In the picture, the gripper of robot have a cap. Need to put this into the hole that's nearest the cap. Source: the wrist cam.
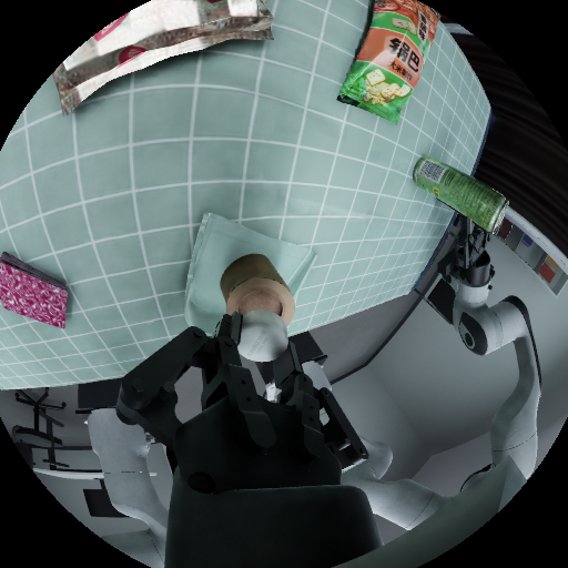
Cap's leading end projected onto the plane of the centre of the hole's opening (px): [260, 307]
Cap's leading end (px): [261, 330]
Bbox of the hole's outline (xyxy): [238, 290, 282, 328]

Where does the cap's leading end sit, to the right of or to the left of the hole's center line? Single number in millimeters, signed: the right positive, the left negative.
0

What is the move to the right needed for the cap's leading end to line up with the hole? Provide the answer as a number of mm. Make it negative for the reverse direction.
0
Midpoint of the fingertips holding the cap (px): [258, 339]

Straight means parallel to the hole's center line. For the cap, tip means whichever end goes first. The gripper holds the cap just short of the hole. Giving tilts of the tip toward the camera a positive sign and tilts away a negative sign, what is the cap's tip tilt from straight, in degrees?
+6°
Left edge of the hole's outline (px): [238, 311]
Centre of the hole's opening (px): [260, 310]
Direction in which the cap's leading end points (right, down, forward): [-0.03, -0.46, 0.89]

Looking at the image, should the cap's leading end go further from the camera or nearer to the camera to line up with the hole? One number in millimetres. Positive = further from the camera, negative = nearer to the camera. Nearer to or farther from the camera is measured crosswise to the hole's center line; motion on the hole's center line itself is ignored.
3

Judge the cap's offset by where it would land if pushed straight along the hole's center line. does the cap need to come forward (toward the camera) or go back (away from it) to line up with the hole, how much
back, 3 mm
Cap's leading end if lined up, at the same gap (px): [261, 334]
